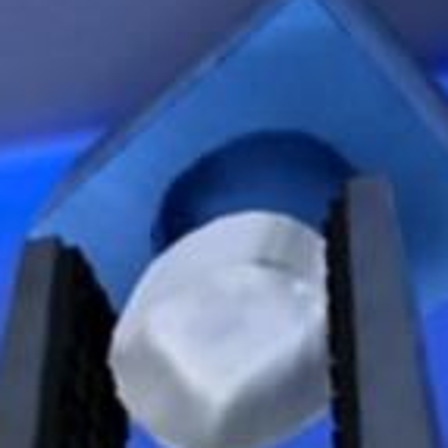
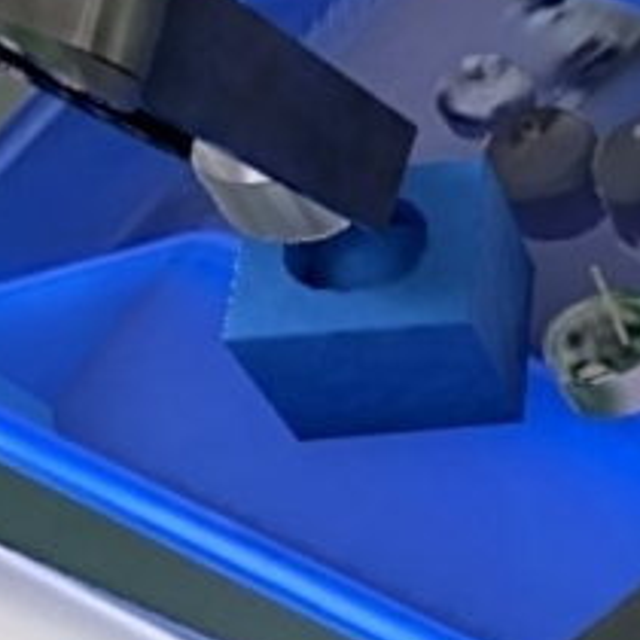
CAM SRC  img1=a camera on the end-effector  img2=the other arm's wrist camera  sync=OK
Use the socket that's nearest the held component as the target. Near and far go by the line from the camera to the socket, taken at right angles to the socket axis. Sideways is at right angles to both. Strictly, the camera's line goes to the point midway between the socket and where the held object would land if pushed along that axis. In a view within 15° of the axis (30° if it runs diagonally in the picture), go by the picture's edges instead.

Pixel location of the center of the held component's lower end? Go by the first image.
[243, 311]

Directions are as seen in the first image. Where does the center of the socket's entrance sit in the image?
[261, 233]

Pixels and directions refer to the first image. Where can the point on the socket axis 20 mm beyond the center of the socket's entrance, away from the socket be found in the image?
[246, 295]

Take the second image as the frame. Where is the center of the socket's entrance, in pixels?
[355, 241]

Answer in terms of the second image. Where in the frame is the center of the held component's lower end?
[302, 197]

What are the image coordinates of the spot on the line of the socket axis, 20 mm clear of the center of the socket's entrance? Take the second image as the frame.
[309, 164]

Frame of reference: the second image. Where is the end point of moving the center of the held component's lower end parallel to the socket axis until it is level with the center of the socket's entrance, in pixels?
[336, 253]

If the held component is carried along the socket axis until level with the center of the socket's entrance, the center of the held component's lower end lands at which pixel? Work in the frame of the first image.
[254, 265]

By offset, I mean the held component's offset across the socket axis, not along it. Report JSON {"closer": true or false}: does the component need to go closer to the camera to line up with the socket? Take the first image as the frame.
{"closer": true}

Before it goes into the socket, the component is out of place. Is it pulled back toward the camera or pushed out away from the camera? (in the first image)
Pushed out

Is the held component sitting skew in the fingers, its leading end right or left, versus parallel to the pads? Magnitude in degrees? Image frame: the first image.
0.0°
